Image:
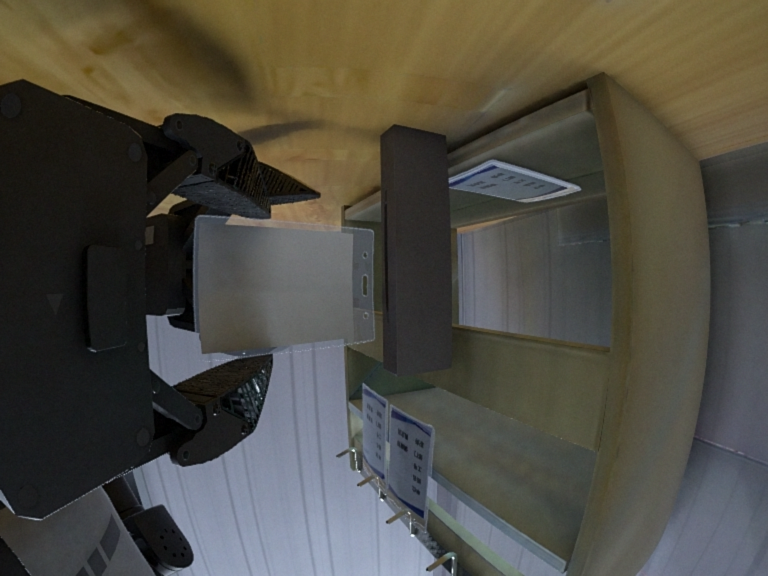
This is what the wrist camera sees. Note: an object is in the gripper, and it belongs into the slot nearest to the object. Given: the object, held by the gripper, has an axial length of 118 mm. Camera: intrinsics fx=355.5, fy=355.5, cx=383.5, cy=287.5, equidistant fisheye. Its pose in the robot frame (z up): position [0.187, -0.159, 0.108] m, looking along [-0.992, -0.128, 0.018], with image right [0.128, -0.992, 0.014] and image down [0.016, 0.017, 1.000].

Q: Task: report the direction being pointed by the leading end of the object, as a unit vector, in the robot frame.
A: [-0.56, -0.83, 0.00]

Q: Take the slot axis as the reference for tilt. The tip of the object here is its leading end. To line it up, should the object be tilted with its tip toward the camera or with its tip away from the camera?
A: Tilt it 15.7° with its tip toward the camera.

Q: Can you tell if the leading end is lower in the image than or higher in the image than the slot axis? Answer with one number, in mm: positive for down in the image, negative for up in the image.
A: 19.9

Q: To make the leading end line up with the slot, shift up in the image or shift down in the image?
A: Up

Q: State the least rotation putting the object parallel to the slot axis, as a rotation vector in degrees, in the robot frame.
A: [0, 0, 16]

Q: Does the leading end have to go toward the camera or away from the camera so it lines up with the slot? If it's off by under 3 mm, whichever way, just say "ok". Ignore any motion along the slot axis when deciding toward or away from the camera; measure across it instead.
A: ok

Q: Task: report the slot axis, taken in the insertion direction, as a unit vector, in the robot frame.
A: [-0.31, -0.95, 0.00]

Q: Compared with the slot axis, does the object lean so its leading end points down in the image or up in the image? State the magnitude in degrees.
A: Down, 0.8°

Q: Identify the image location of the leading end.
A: (373, 285)

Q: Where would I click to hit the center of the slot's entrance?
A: (386, 255)

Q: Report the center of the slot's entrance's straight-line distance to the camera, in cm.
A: 24.2 cm

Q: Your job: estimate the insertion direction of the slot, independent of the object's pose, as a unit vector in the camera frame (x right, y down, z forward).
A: [0.90, -0.02, 0.43]

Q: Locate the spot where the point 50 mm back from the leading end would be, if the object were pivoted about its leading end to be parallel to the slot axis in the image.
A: (300, 286)

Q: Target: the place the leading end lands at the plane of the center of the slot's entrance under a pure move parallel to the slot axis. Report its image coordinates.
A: (385, 285)
